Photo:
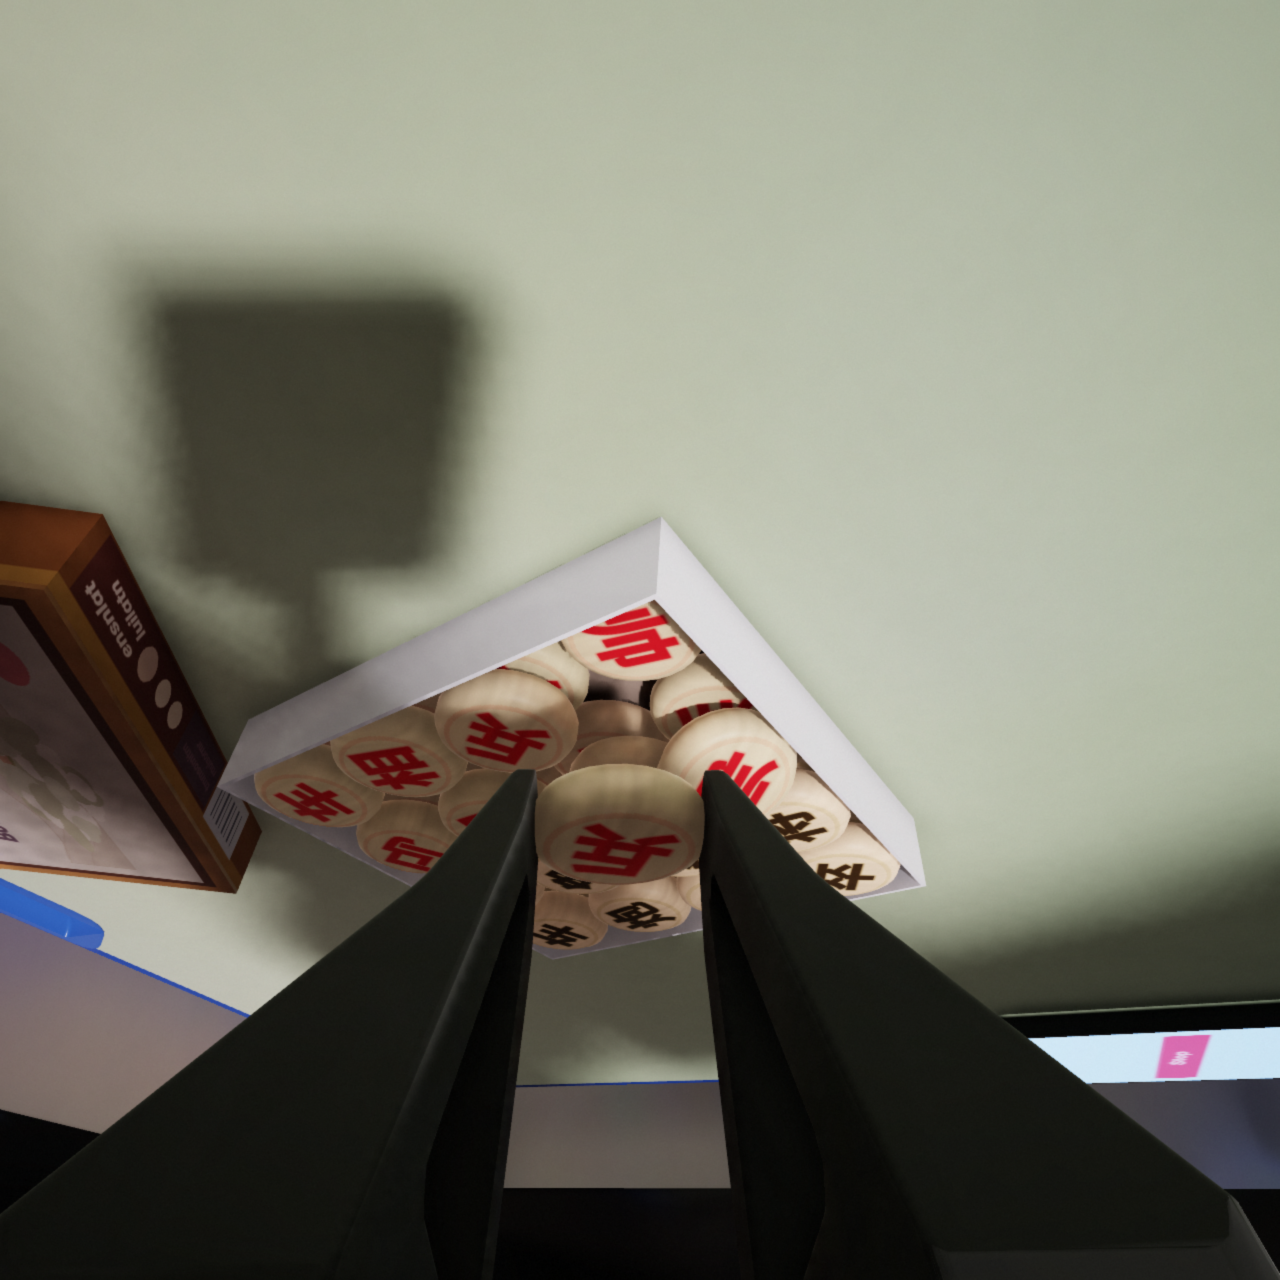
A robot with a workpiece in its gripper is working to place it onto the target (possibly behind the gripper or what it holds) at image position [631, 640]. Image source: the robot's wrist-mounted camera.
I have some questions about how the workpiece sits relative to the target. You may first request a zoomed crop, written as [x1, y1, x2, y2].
[380, 460, 830, 910]
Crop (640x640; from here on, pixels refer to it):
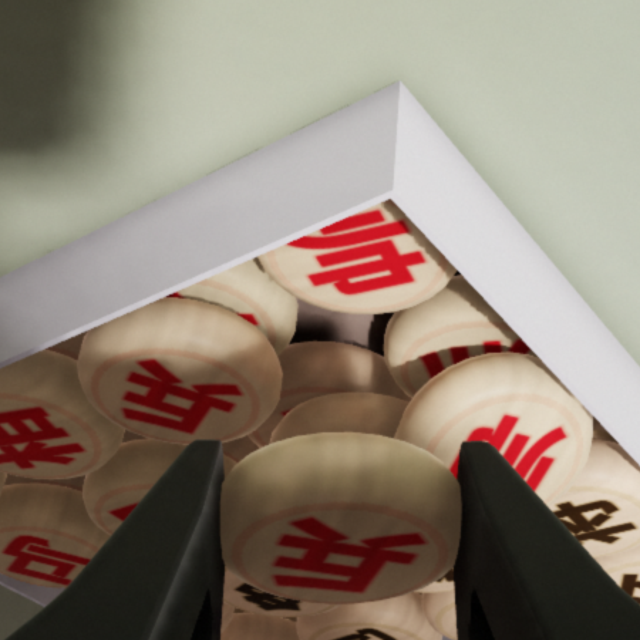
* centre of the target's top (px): (357, 256)
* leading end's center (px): (340, 488)
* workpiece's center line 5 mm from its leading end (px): (340, 531)
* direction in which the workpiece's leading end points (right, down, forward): [-0.02, -0.74, 0.67]
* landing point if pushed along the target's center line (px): (358, 279)
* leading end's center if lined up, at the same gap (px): (338, 467)

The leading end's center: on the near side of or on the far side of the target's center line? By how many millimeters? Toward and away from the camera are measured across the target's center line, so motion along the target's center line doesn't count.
far side, 4 mm

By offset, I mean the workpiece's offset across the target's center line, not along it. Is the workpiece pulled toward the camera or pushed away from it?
pushed

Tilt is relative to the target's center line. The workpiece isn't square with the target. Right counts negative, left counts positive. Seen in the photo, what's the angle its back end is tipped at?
-4°

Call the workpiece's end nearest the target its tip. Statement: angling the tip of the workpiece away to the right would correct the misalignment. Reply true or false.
true

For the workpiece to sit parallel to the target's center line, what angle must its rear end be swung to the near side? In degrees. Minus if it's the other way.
-1

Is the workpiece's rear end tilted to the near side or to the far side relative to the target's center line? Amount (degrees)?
near side, 1 deg

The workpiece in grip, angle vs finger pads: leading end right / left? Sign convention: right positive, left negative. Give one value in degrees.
0
